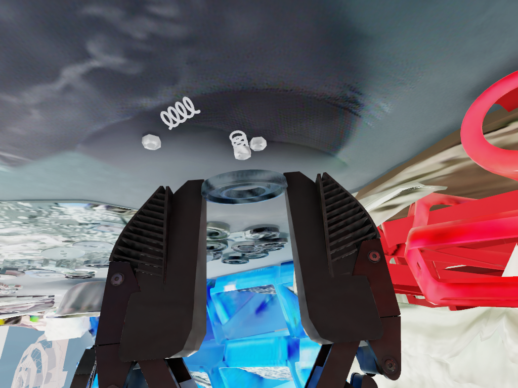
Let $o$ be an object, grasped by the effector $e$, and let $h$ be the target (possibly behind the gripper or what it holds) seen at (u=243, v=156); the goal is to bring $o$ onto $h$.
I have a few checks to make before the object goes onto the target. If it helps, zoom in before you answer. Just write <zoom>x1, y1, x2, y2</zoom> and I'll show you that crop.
<zoom>180, 120, 310, 250</zoom>
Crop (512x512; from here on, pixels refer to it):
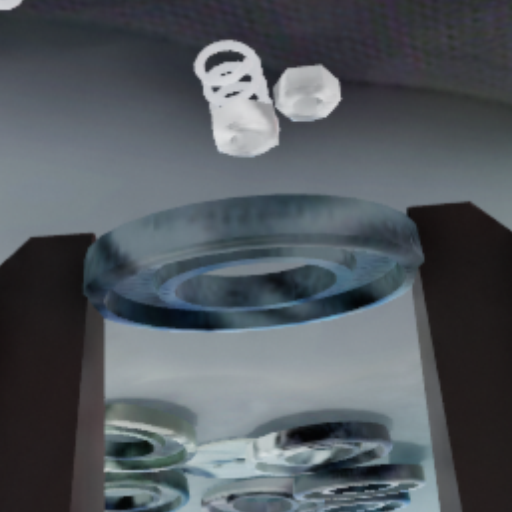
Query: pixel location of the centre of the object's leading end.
x=253, y=252
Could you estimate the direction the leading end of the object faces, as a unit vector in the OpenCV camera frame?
[-0.10, -0.96, 0.25]
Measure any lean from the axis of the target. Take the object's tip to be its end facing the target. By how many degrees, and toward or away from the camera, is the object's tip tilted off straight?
10 degrees, toward the camera.
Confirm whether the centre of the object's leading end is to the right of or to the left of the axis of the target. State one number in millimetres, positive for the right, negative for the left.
-1
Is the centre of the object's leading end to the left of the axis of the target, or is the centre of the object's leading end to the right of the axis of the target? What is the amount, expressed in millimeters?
1 mm left
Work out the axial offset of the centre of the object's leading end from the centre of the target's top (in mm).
17
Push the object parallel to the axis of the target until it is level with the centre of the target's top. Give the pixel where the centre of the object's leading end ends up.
x=245, y=150
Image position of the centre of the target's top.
x=248, y=141
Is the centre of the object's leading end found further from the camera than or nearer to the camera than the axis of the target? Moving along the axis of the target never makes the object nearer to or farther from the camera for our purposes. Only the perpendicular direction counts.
further
